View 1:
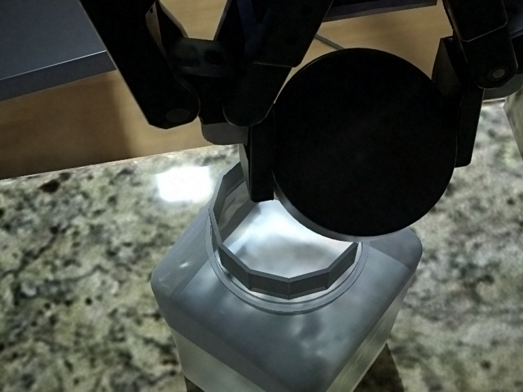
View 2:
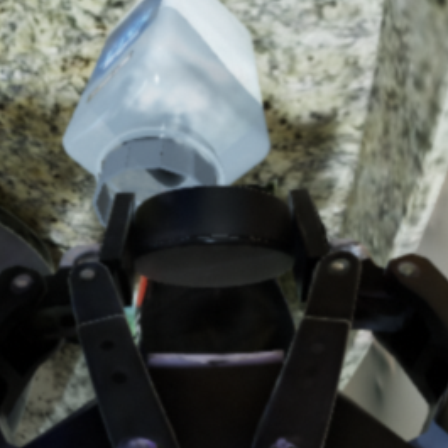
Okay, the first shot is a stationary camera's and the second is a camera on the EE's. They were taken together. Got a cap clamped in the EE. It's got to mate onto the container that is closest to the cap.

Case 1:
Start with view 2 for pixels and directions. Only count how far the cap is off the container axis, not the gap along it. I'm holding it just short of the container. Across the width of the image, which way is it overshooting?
To the right.

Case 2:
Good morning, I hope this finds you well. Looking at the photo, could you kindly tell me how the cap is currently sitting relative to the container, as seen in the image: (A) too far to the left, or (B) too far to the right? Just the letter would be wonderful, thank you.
B

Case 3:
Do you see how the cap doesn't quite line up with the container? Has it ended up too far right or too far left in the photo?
It's ended up too far right.

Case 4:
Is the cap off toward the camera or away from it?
toward

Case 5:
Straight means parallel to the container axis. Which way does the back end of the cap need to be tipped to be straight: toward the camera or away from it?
The back end needs to be tipped toward the camera.

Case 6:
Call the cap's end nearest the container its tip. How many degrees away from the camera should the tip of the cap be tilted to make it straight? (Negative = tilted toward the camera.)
19°

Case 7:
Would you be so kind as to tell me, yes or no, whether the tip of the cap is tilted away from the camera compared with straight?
No

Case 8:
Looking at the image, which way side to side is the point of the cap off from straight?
Left

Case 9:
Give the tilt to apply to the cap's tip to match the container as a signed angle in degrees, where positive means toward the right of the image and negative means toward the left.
+2°

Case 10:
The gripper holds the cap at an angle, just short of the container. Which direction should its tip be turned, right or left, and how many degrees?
Right, 2 degrees
